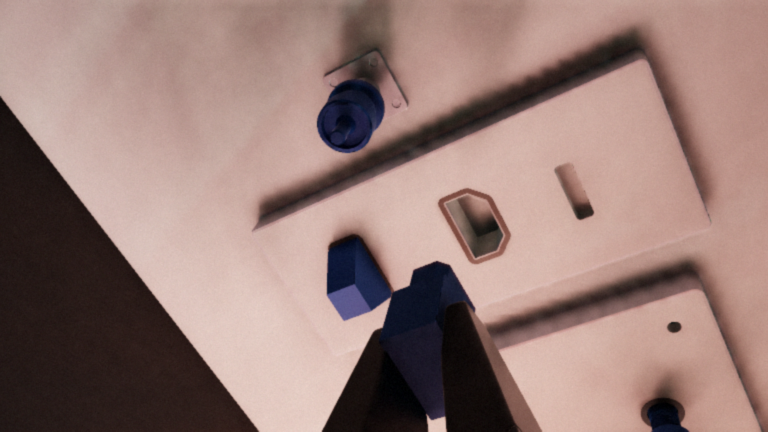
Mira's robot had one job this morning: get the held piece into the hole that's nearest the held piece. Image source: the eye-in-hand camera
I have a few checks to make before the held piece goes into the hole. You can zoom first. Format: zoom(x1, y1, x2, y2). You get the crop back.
zoom(310, 40, 650, 380)
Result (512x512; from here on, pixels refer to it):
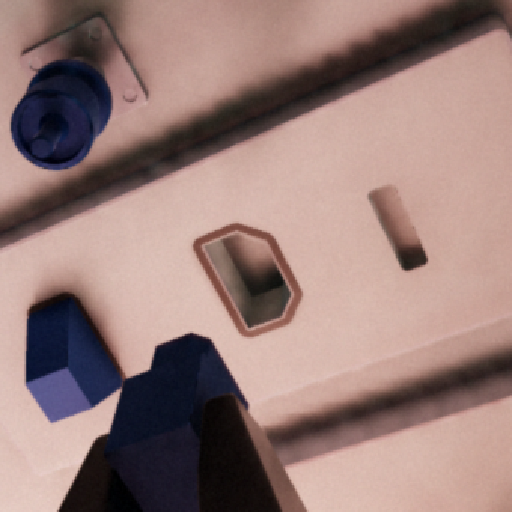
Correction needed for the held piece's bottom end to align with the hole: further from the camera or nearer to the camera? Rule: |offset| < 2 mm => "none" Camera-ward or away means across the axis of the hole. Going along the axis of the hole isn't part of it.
further
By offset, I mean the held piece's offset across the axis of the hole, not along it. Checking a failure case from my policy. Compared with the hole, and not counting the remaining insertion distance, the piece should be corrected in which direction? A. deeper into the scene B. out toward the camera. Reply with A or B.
A
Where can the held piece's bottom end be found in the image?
[205, 380]
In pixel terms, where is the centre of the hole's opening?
[252, 278]
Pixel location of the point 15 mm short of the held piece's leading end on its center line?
[195, 445]
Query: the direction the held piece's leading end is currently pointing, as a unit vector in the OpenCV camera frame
[0.18, -0.48, 0.86]
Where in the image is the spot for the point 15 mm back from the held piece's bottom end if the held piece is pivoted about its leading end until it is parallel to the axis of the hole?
[195, 444]
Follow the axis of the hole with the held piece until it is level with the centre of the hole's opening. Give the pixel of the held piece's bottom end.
[224, 259]
